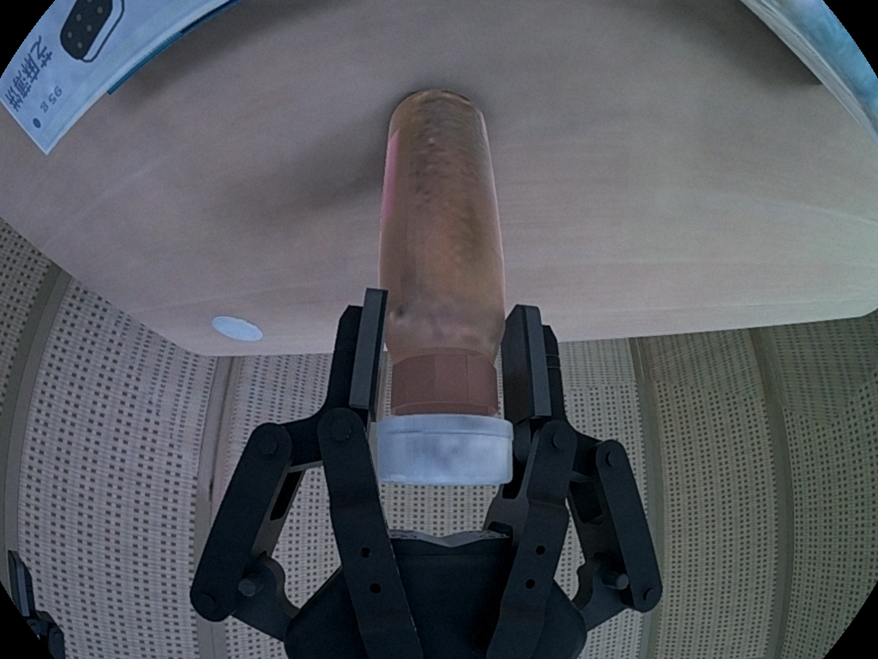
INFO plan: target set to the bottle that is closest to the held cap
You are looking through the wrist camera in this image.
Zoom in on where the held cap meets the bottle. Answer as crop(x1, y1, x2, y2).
crop(310, 330, 510, 530)
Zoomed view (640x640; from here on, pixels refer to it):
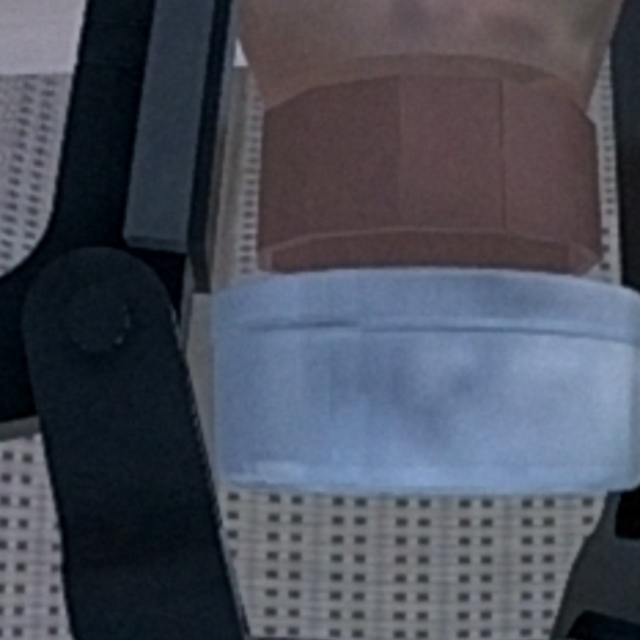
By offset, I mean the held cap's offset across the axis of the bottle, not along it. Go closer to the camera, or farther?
Farther.
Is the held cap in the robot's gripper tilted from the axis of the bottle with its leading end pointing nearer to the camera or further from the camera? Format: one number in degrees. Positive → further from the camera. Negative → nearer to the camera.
0
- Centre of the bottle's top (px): (427, 268)
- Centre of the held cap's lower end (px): (429, 310)
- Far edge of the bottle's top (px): (426, 298)
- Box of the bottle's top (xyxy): [253, 229, 600, 298]
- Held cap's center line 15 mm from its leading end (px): (428, 468)
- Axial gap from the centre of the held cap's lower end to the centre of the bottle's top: 5 mm
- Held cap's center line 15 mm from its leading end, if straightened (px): (427, 468)
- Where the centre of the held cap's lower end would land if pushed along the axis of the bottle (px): (429, 256)
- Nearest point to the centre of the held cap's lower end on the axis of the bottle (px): (426, 319)
